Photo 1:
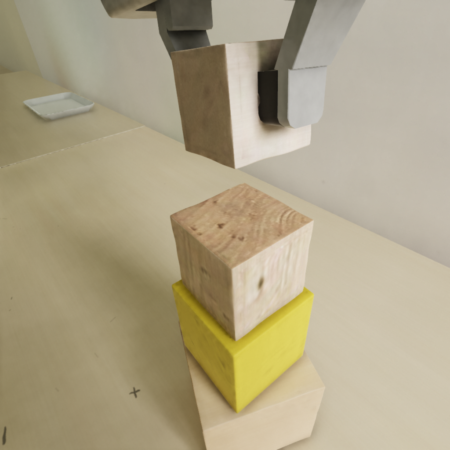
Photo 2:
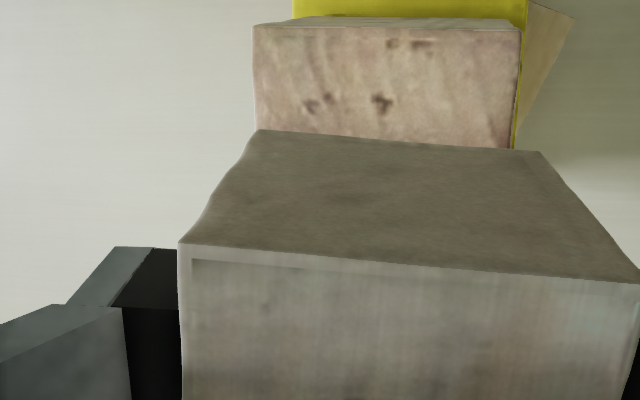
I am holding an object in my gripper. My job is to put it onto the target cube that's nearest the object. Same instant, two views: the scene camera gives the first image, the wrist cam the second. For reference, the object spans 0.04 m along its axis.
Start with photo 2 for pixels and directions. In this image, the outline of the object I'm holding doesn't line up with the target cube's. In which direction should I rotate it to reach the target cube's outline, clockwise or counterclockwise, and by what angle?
Counterclockwise, 4°.

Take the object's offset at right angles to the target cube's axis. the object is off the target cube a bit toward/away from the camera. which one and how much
away, 6.5 mm

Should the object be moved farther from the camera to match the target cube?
No

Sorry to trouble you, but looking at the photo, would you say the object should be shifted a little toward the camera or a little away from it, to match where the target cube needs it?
toward

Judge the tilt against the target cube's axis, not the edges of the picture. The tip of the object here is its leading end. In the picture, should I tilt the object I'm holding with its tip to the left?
No

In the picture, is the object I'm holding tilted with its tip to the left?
Yes

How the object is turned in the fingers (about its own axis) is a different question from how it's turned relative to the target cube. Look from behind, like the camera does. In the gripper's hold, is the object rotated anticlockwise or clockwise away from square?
It's rotated clockwise by 3 degrees.

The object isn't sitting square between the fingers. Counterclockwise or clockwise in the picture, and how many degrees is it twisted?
Clockwise, 3°

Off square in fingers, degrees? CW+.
+3°

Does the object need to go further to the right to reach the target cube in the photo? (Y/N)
N
